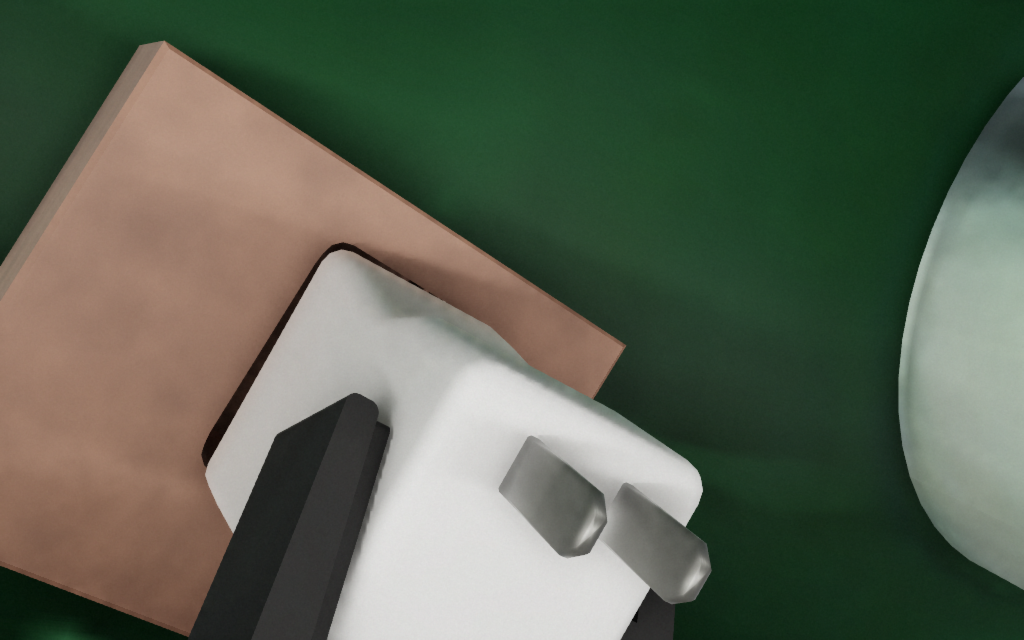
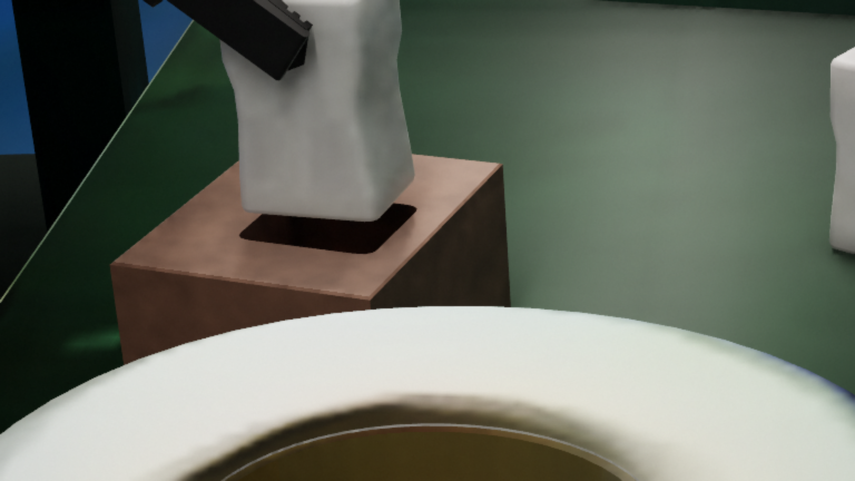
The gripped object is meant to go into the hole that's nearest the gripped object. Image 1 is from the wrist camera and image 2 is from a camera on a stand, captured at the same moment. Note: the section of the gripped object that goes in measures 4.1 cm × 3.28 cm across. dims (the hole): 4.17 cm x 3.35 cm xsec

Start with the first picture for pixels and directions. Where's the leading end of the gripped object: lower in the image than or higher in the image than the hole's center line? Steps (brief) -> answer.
Leading end at (355, 402), hole at (352, 395)
Gap along the axis ≈ 7.0 mm
Pushed straight in, it lands at (344, 389)
Its miss has a component of 6.7 px up in the image
Scale that way ≈ 5.91 px/mm
Offset = 6.7 / 5.91 = 1.1 mm
Final answer: Higher
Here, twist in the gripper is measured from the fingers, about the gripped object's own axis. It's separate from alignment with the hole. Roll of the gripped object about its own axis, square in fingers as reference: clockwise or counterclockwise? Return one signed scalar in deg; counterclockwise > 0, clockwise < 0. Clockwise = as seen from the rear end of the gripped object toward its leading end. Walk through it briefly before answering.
Across its leading end, its midline runs from (291, 516) to (419, 288)
Square in the fingers, that would run from (287, 514) to (423, 291)
So it's rolled about 2° counterclockwise
Final answer: +2
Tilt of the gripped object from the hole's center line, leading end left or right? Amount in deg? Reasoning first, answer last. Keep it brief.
Leading end at (355, 402)
50 mm back along its center line: (463, 540)
If it were straight, that would be at (469, 533)
The difference has a component of 6.4 px left
At about 8.5 px/mm, that's 6.4 / 8.5 = 0.8 mm
Its rear end leans asin(0.8 / 50) = 1° that way, so its leading end points right
Final answer: Right, 1°
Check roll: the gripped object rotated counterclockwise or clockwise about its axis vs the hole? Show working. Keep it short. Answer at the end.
Across its leading end, its midline runs from (291, 516) to (419, 288)
Matched to the hole, that would run from (285, 513) to (425, 292)
So it's rolled about 3° counterclockwise
Final answer: Counterclockwise
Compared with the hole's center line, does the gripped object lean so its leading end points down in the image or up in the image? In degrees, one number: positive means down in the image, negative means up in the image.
-1
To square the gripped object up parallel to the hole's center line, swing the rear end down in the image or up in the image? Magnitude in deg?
Up, 1°
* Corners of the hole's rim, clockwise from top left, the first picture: (334, 233), (498, 334), (368, 545), (191, 462)
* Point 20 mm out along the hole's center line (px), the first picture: (387, 435)
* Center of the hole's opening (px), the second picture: (328, 222)
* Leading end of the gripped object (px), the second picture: (329, 196)
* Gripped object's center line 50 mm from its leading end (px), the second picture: (310, 25)
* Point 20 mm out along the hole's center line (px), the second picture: (322, 155)
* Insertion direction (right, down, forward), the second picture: [0.07, 0.91, 0.42]
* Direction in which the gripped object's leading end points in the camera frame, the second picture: [0.08, 0.91, 0.41]
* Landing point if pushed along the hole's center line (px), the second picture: (331, 219)
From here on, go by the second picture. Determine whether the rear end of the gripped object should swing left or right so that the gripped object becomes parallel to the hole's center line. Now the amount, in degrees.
Right, 1°
